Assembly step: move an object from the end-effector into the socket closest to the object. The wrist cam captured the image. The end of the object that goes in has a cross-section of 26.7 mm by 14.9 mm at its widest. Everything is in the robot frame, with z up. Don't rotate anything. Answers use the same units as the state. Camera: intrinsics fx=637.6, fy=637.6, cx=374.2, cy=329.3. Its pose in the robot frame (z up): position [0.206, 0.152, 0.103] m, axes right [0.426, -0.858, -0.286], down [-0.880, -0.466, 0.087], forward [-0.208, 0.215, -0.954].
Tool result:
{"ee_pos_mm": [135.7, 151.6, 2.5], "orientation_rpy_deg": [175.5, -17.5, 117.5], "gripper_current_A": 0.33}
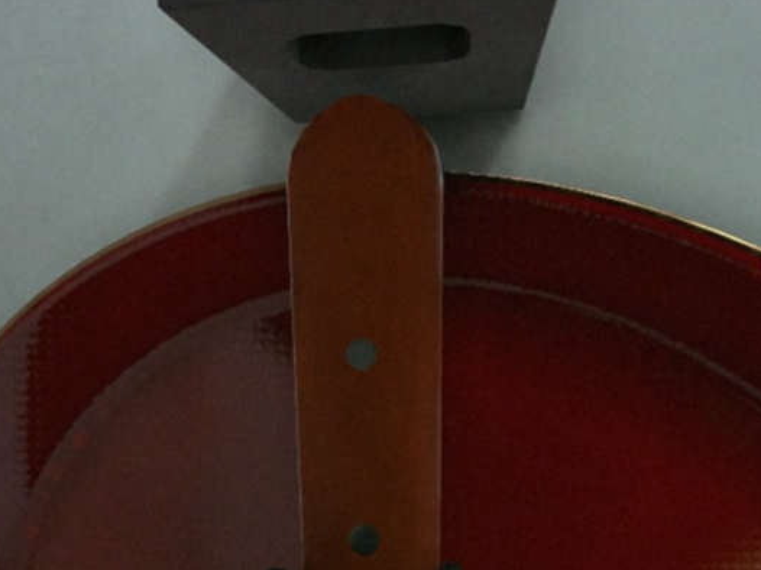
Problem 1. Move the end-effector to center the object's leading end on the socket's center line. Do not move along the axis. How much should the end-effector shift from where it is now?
[2.3, -4.3, 6.6]
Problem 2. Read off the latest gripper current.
0.33 A
